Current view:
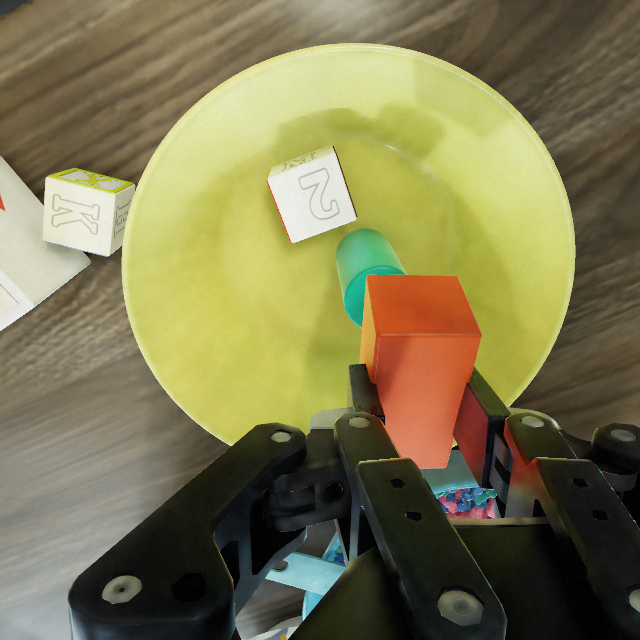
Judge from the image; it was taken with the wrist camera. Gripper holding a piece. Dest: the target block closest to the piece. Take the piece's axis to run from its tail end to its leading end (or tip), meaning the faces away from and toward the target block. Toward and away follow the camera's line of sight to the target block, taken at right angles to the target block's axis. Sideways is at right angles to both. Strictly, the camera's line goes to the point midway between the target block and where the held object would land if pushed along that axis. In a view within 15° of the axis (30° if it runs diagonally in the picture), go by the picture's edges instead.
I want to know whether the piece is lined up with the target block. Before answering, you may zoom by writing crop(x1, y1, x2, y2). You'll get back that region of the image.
crop(290, 220, 530, 460)
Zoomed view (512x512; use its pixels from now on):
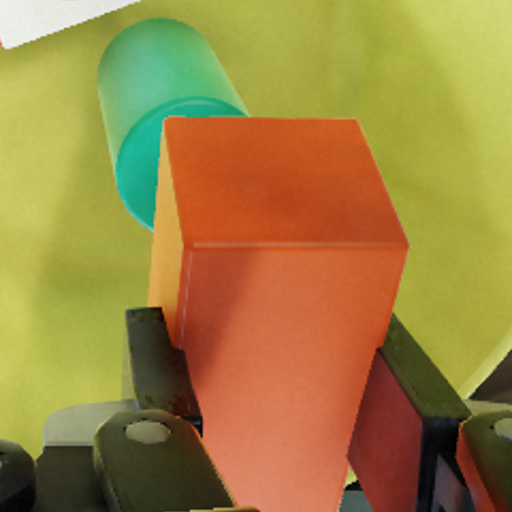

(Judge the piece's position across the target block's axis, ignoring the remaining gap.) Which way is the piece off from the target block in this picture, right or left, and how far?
Right, 2 mm

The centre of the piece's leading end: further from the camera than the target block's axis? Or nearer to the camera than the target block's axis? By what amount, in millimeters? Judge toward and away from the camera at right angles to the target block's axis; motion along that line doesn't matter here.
further, 6 mm

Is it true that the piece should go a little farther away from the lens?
No

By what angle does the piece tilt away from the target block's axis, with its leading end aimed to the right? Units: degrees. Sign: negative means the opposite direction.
6.1

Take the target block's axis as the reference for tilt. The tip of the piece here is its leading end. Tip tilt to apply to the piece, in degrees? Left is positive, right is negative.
+6.1°

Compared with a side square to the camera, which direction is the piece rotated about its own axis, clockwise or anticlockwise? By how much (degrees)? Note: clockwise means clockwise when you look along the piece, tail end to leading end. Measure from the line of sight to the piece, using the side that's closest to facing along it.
clockwise, 15.1°

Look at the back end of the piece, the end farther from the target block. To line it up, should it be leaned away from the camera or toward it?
Toward it

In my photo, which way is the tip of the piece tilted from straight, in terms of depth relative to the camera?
Toward the camera

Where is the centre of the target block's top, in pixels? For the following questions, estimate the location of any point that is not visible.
[192, 171]

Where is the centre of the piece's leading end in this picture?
[238, 267]

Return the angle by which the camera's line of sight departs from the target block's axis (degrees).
22.6°

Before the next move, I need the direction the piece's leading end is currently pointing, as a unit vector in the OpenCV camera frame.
[-0.02, -0.62, 0.78]

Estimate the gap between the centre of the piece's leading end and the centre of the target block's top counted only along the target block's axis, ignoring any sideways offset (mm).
31 mm

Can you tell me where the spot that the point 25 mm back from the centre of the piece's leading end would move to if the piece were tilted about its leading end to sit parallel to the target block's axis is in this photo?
[268, 345]

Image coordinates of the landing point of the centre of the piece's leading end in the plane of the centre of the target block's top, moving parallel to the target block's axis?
[209, 194]
